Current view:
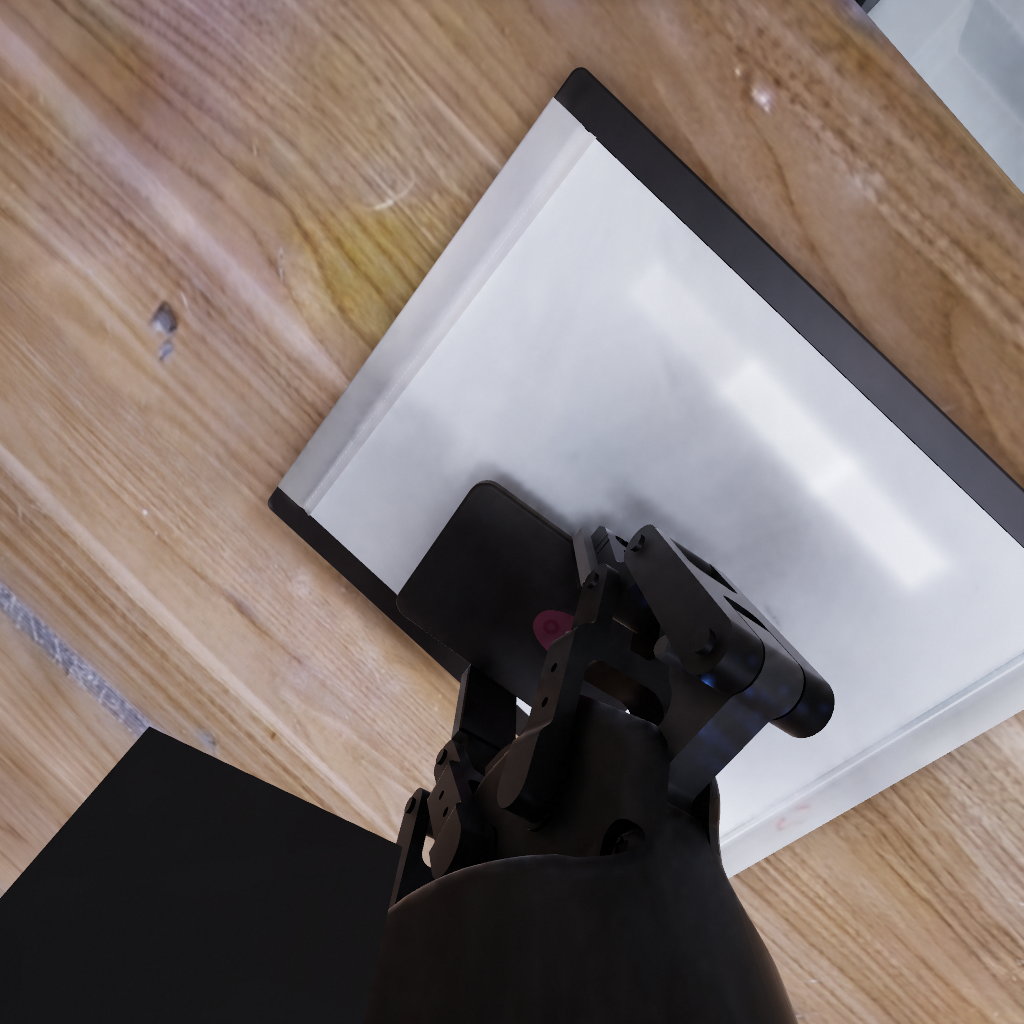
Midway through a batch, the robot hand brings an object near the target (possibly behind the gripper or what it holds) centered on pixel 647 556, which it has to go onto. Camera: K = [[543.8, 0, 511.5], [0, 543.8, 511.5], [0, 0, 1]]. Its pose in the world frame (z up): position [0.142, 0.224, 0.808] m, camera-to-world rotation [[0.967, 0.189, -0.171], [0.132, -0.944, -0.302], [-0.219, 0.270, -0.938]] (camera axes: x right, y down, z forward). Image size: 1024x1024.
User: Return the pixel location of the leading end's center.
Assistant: (539, 613)
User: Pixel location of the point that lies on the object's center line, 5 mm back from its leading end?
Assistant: (538, 619)
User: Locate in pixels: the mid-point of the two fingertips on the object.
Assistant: (541, 616)
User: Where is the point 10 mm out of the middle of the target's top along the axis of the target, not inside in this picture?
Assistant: (647, 565)
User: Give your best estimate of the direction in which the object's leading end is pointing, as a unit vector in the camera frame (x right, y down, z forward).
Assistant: [0.18, -0.28, 0.94]
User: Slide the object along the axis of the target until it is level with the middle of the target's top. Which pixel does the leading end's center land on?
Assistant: (550, 584)
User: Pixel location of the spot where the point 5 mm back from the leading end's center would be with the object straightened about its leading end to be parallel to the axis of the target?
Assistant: (537, 619)
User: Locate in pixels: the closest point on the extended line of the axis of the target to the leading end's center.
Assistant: (648, 582)
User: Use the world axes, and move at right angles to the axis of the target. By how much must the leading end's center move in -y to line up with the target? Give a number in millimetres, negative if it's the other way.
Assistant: -22
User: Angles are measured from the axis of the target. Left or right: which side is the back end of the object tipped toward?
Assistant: Right
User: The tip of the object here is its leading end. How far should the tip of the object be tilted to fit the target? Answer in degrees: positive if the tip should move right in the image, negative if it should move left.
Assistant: +2°
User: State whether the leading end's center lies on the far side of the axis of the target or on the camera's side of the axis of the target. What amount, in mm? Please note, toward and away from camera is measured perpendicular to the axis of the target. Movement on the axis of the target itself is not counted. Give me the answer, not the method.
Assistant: 21 mm to the far side
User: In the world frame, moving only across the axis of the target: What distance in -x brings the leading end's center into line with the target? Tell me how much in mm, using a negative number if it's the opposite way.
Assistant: -37
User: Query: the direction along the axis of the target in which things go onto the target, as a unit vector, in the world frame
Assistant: [0.00, 0.00, -1.00]
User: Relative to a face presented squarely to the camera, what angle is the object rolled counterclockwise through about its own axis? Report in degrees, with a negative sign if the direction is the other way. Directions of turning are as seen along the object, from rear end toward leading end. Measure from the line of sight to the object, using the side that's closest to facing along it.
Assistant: -21
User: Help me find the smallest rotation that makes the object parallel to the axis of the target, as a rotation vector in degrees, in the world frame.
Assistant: [0, -2, 0]
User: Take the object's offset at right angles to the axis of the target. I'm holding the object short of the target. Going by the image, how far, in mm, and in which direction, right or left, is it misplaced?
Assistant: 37 mm, left
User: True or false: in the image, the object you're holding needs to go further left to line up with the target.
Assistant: False
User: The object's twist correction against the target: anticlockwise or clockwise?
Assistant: The twist correction is clockwise.
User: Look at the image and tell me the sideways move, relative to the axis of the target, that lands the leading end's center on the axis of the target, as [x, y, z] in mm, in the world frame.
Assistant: [36.9, 21.5, 0.0]
